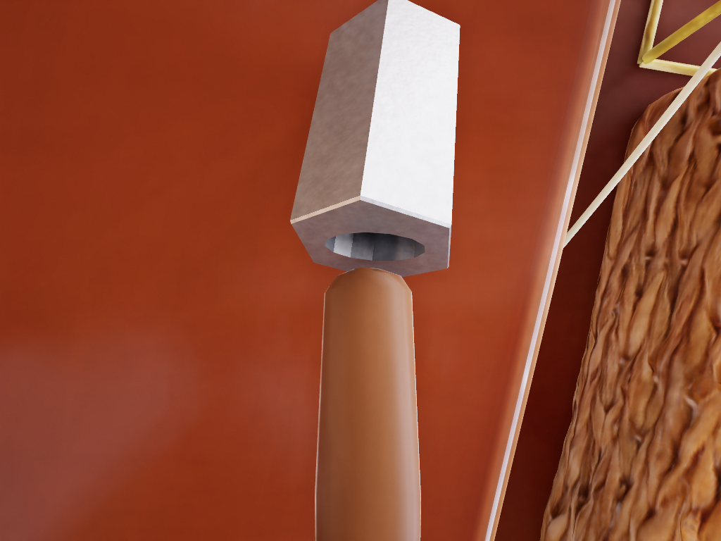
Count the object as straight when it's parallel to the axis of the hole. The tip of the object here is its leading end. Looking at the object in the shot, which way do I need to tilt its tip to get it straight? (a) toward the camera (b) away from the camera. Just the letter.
b
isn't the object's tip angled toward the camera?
yes
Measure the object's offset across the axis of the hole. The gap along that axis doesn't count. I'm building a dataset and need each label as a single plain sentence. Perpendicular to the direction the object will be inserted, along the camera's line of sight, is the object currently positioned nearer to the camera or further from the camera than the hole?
It is positioned further from the camera.
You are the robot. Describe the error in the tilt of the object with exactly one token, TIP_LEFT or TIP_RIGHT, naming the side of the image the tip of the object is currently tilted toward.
TIP_LEFT
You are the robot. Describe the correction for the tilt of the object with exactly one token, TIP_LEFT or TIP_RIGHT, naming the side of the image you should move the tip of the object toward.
TIP_RIGHT
